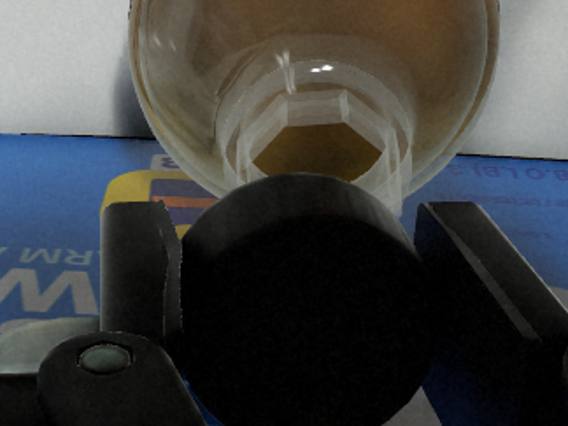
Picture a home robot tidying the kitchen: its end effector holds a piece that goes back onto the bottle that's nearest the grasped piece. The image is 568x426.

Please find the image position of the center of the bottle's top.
[319, 190]
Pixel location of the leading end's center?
[291, 290]
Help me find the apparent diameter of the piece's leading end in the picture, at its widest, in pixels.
254 px
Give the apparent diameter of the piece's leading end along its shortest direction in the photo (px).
225 px
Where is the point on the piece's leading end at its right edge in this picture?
[416, 279]
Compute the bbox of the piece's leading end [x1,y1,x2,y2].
[165, 171, 416, 401]
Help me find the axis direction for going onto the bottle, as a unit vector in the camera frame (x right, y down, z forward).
[0.12, -0.41, 0.90]
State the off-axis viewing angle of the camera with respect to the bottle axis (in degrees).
24 deg
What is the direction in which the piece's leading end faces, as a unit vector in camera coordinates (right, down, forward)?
[-0.05, -0.36, 0.93]
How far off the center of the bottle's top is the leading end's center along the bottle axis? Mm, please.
36.7 mm
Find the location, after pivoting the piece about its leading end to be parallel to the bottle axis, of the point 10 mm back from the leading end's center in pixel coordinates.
[291, 332]
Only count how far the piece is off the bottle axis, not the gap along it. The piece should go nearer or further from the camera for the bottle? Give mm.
Further, 3.7 mm.
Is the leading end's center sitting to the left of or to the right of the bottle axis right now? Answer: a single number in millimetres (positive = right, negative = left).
-3.9
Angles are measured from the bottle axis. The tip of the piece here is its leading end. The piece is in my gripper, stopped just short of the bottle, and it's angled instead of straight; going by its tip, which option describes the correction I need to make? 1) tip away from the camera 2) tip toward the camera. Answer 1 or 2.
2
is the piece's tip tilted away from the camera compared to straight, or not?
yes
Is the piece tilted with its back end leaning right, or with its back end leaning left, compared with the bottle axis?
Right
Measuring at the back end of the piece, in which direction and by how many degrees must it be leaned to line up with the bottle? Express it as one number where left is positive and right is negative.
+10°
